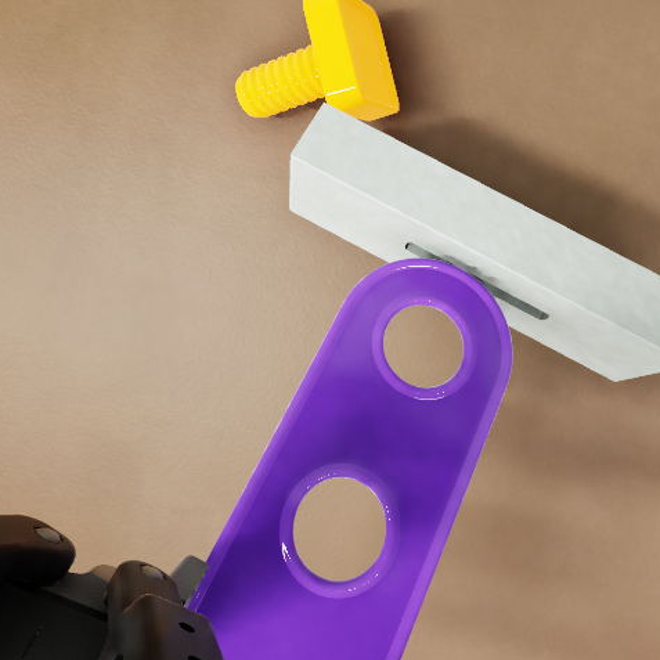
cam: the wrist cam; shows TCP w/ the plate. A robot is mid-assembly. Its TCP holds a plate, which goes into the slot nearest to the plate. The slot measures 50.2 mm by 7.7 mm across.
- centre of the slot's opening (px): (475,281)
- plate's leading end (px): (459,269)
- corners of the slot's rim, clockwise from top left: (407,240), (552,316), (542,321), (403,248)
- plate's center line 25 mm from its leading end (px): (425,342)
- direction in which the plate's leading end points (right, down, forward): [0.45, -0.81, 0.37]
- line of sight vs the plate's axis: 67°
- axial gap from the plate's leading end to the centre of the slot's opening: 2.7 mm
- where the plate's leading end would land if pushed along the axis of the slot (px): (462,261)
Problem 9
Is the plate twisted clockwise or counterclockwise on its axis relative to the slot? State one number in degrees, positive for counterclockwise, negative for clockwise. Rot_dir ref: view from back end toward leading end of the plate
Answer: 0
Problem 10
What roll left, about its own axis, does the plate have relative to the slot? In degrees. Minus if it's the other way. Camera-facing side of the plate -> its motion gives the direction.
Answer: 0
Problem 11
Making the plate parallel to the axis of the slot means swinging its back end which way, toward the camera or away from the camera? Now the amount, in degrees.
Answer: 1° away
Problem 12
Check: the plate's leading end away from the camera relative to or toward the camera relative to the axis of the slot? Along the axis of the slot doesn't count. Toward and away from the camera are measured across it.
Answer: toward
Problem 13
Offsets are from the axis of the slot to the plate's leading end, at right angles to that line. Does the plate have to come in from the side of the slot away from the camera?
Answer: No
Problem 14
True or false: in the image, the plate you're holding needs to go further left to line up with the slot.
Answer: False
